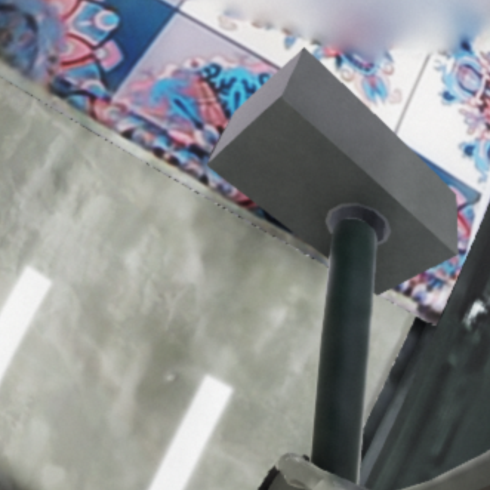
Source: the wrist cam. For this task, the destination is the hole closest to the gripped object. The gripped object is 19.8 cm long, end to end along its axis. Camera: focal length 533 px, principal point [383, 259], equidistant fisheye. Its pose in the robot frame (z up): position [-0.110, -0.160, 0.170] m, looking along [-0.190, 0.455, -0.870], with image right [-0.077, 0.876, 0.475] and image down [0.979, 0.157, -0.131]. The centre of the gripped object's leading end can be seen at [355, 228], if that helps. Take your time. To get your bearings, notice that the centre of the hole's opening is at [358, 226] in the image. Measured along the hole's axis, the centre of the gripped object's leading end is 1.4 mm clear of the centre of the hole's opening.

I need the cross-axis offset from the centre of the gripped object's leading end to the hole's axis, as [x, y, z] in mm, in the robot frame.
[0.3, 0.7, -0.1]
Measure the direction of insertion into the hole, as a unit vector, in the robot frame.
[-0.85, 0.26, -0.45]
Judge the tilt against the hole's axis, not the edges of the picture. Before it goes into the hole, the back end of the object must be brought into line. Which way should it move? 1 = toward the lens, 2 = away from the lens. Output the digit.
2
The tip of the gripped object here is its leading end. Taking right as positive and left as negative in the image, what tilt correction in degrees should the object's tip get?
2°
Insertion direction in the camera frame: [0.08, -0.74, 0.67]
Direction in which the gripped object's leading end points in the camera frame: [0.02, -0.65, 0.76]
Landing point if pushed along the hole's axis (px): [356, 224]
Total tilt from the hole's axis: 8 degrees
